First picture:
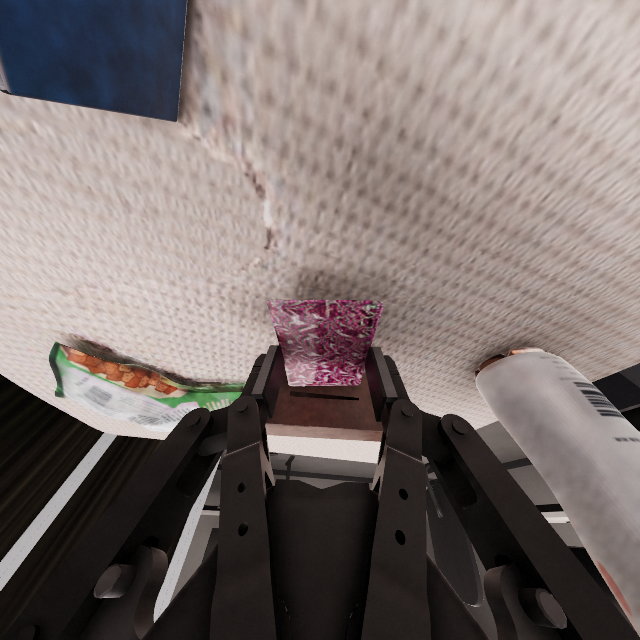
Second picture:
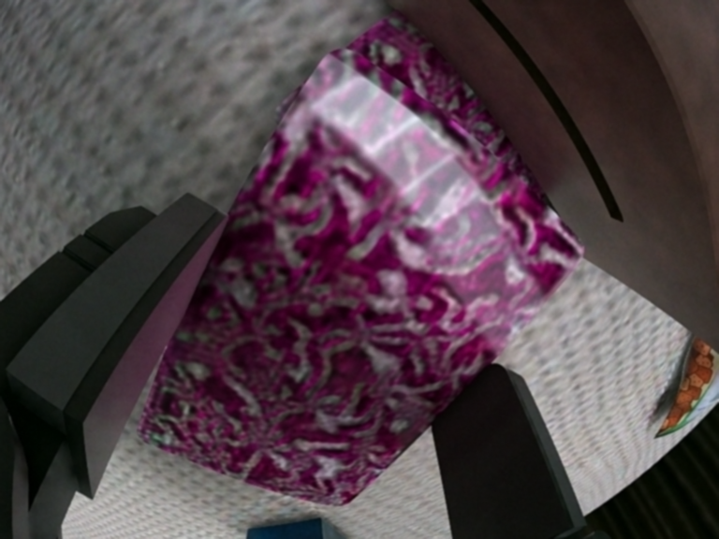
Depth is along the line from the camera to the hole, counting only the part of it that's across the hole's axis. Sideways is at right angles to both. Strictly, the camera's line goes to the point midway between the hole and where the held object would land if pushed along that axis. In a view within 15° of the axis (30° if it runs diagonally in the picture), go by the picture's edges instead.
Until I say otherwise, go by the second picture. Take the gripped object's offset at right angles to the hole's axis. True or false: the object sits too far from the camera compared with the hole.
True
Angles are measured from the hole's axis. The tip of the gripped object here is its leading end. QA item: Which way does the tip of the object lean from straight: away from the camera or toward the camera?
The tip leans 2° toward the camera.
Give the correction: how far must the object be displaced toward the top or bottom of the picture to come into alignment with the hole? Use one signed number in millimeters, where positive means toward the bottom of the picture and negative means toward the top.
-2.5 mm
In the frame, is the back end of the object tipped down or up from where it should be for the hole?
down
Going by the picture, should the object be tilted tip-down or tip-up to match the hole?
tip-down
